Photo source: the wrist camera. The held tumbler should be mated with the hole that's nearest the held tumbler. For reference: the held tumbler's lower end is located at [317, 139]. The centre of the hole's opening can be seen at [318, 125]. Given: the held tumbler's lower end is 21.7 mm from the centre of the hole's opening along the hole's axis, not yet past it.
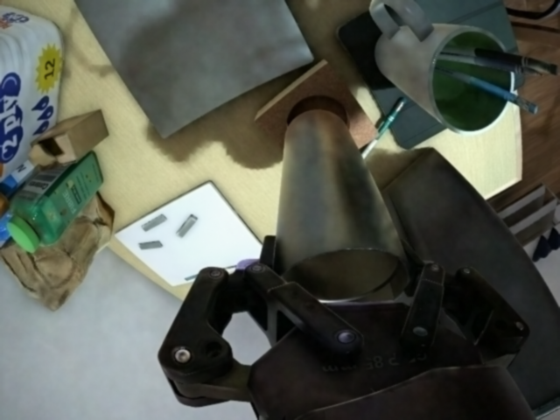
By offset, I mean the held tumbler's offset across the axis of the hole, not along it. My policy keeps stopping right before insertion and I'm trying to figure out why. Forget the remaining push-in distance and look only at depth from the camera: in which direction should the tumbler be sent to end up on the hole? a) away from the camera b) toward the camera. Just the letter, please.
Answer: b

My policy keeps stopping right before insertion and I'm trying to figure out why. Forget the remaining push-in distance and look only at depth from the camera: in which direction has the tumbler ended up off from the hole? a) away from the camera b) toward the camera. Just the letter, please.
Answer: a

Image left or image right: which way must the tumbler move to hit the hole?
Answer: Image right

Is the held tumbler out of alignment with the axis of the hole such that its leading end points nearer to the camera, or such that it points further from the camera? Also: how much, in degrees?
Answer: 2 deg nearer
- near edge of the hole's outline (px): [311, 95]
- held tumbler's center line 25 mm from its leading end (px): [319, 149]
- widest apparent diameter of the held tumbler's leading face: 63 px
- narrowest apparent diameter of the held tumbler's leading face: 57 px
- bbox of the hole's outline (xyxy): [286, 95, 349, 153]
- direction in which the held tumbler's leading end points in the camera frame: [0.04, -0.66, 0.75]
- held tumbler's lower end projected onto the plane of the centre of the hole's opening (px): [315, 131]
